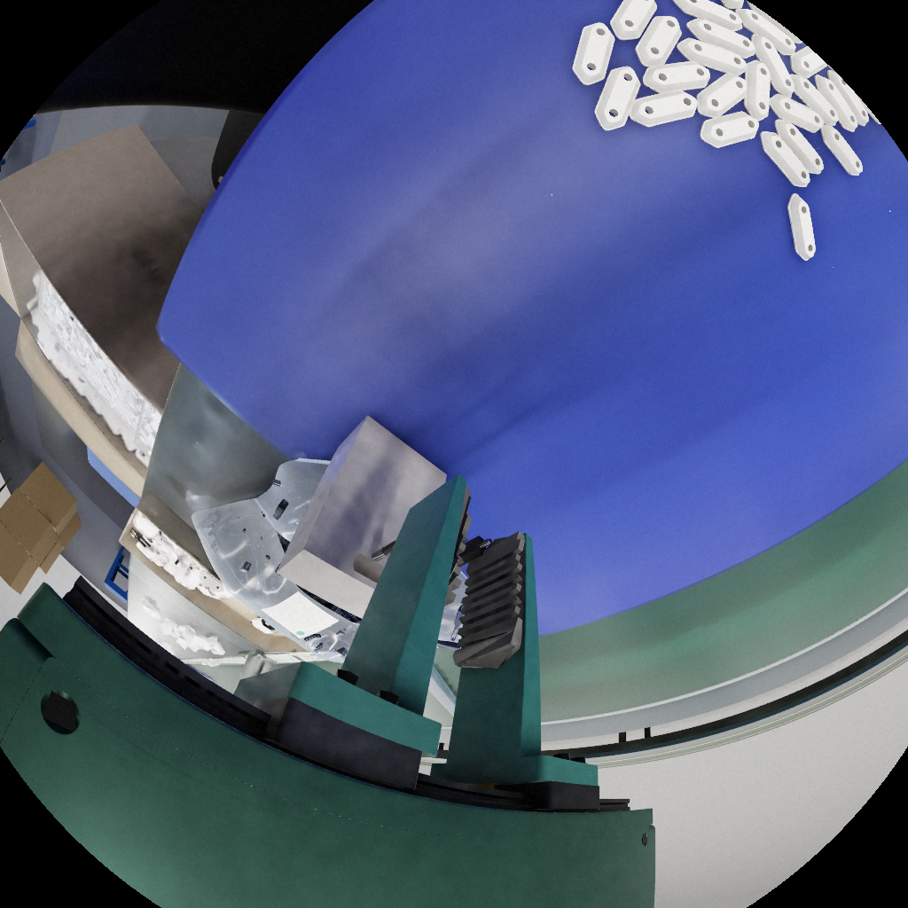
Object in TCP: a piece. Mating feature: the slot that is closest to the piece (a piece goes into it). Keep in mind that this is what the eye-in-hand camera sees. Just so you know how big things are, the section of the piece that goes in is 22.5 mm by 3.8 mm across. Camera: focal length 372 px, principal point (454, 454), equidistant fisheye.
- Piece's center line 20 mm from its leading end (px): (419, 554)

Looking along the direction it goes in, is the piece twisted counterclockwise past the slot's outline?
No.
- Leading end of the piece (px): (390, 570)

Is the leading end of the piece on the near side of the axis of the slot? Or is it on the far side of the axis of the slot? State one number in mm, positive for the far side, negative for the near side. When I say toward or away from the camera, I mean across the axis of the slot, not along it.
3.9

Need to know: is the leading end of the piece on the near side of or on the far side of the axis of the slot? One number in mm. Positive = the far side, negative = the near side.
3.9
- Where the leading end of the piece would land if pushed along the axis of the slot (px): (387, 571)
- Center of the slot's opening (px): (381, 575)
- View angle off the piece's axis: 40°
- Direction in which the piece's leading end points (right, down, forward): [-0.68, 0.51, 0.53]
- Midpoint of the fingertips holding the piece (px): (471, 526)
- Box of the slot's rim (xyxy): [353, 554, 407, 595]
